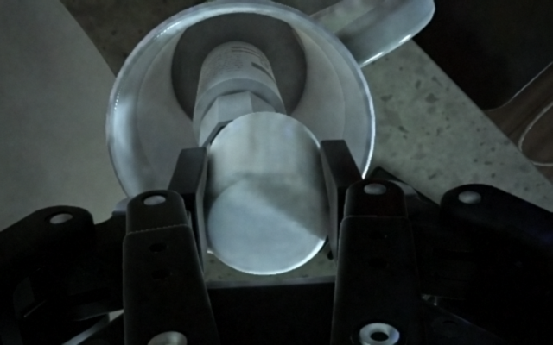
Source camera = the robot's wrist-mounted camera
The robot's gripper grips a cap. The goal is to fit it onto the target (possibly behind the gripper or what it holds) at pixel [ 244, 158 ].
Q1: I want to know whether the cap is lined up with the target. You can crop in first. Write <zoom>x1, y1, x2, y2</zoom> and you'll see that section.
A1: <zoom>160, 60, 400, 300</zoom>
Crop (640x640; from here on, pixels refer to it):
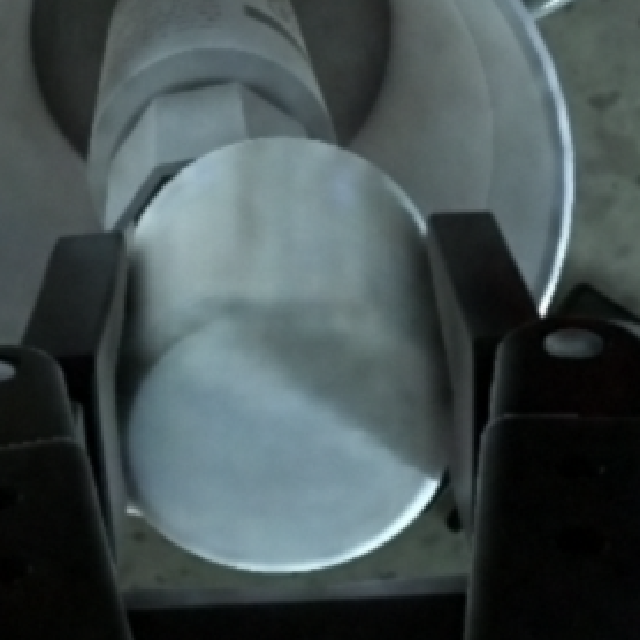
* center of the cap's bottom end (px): (280, 271)
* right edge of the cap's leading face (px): (431, 253)

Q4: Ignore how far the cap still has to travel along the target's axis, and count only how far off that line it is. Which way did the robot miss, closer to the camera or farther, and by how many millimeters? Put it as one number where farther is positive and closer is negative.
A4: -2 mm

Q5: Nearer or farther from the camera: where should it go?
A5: farther
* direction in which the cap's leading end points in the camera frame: [-0.03, -0.48, 0.88]
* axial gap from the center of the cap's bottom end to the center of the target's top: 11 mm

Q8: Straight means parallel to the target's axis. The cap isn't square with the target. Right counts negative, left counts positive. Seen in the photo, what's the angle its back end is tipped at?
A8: 4°

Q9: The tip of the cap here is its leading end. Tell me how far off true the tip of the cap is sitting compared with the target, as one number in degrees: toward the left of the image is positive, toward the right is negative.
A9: -4°
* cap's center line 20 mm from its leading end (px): (282, 362)
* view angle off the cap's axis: 27 degrees
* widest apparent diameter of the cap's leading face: 301 px
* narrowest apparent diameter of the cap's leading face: 266 px
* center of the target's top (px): (224, 262)

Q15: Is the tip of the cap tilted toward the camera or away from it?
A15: toward
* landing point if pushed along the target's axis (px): (274, 240)

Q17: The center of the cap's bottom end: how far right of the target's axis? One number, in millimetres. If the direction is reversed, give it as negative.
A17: 6

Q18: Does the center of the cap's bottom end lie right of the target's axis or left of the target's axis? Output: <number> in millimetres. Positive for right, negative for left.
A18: 6
